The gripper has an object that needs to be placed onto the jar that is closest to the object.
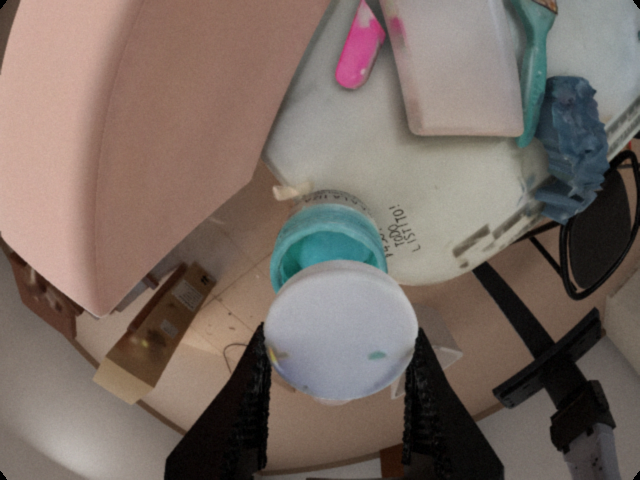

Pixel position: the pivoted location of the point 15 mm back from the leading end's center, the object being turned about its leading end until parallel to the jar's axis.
(340, 350)
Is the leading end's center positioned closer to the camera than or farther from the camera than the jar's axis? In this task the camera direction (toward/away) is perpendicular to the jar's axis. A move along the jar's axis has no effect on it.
farther
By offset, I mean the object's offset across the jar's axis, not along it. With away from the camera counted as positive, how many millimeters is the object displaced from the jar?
8 mm
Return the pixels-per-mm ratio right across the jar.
1.8
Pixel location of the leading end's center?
(340, 327)
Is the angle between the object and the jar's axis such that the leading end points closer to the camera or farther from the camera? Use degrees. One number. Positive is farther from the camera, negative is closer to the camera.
13
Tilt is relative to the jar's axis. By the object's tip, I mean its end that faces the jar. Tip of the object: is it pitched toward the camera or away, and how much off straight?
Away, 13°
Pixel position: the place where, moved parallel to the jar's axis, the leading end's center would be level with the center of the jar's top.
(339, 292)
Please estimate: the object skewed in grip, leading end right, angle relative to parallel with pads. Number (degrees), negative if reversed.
0
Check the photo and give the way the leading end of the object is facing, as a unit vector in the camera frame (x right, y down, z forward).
[0.06, -0.19, 0.98]
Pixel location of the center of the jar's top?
(328, 280)
